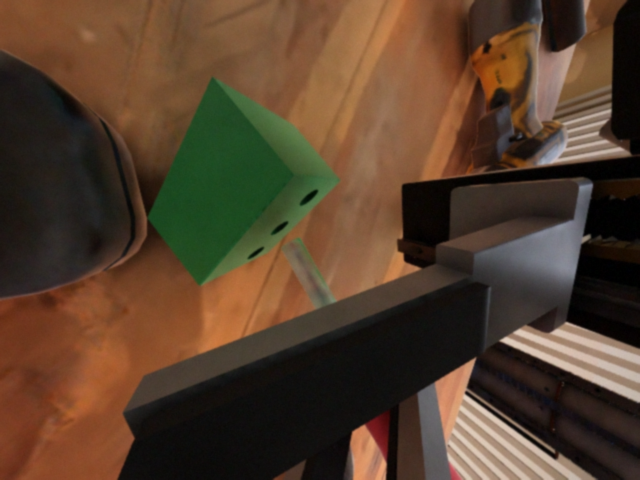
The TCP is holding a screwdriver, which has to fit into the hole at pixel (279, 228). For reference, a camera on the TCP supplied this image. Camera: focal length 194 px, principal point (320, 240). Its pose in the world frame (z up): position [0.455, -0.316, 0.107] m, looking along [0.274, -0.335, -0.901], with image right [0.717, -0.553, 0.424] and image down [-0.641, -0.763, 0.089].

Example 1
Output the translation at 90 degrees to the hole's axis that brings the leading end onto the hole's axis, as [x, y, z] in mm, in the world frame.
[2.5, -5.4, -12.5]
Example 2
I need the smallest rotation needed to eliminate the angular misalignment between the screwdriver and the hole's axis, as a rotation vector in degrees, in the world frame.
[-2, 4, 8]
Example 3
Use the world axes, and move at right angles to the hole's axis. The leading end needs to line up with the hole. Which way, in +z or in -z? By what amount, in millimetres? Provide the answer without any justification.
-z, 12.5 mm
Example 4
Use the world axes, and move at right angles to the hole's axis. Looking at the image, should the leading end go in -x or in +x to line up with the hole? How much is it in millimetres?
+x, 2.5 mm
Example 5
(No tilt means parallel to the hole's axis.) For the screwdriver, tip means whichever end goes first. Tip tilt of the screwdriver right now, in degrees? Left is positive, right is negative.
-9°
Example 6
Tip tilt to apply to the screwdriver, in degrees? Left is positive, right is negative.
+9°
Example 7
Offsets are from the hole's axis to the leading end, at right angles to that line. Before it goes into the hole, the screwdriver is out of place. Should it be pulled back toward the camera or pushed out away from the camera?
Pushed out
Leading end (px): (290, 242)
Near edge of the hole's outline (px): (278, 226)
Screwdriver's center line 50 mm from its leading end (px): (363, 370)
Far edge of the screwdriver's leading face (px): (291, 243)
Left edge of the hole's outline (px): (271, 235)
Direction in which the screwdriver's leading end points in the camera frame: [-0.50, -0.86, 0.06]
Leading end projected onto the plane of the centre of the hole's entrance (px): (273, 221)
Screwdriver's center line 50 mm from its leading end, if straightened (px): (382, 356)
